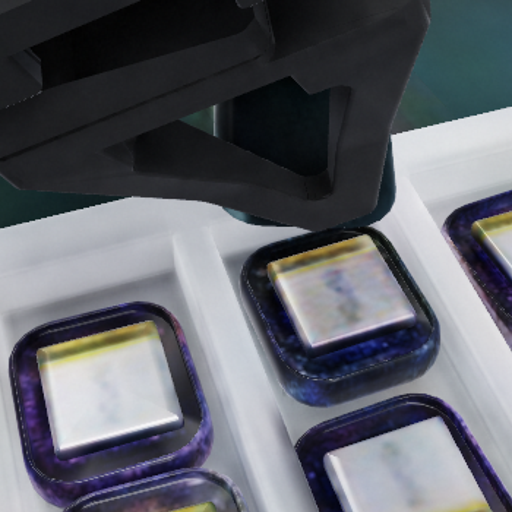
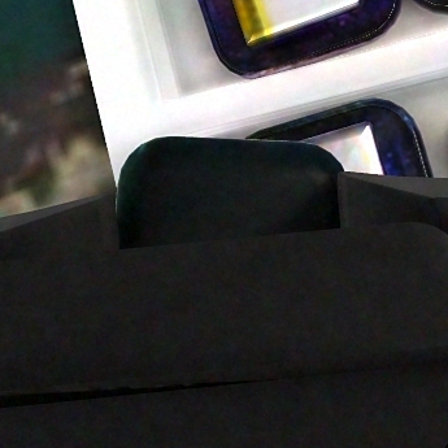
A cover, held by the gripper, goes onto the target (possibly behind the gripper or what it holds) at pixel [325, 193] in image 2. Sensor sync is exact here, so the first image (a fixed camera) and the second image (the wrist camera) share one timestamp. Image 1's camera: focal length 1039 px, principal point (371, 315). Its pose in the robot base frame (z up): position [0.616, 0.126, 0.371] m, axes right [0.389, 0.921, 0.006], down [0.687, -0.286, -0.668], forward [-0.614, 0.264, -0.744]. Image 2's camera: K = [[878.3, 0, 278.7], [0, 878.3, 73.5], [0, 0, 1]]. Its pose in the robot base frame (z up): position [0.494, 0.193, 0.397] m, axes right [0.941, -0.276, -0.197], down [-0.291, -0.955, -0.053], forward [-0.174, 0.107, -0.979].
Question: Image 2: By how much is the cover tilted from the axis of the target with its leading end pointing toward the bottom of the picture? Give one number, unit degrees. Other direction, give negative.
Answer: 5
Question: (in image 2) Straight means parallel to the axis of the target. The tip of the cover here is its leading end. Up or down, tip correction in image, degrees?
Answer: Up 5°
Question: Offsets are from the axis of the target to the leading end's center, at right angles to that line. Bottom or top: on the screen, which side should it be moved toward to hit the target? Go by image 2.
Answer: top
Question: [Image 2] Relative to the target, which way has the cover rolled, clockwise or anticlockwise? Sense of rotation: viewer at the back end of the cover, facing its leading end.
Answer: Clockwise
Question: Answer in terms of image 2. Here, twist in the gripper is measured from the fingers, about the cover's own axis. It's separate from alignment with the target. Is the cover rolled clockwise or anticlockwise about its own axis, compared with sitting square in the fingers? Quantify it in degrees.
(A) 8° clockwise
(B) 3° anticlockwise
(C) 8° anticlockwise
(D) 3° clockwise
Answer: A
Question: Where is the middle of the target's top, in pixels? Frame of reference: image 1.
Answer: (340, 286)
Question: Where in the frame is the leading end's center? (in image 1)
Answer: (303, 140)
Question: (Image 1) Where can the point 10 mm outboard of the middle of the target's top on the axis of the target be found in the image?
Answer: (339, 255)
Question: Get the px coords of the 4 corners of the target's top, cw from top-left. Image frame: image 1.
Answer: (264, 260), (369, 230), (419, 312), (308, 347)
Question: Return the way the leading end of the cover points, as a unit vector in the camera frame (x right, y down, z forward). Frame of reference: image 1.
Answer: [-0.12, 0.50, 0.86]
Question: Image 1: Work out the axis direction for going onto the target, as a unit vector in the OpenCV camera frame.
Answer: [-0.01, 0.67, 0.74]
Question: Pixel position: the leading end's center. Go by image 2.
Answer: (231, 236)
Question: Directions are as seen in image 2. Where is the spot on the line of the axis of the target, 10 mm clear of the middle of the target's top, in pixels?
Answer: (318, 197)
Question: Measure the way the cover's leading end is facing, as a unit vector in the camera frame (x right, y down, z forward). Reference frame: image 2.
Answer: [-0.02, 0.15, 0.99]
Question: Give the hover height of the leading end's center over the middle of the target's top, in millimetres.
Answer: 32.2 mm
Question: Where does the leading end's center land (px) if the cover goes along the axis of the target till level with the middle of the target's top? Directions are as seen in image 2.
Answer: (266, 218)
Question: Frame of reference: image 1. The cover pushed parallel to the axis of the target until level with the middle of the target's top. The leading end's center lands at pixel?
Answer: (309, 246)
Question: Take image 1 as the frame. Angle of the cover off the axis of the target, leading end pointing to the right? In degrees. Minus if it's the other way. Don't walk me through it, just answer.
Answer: -6
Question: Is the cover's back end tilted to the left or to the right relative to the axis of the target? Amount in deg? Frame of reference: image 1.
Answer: Right, 6°
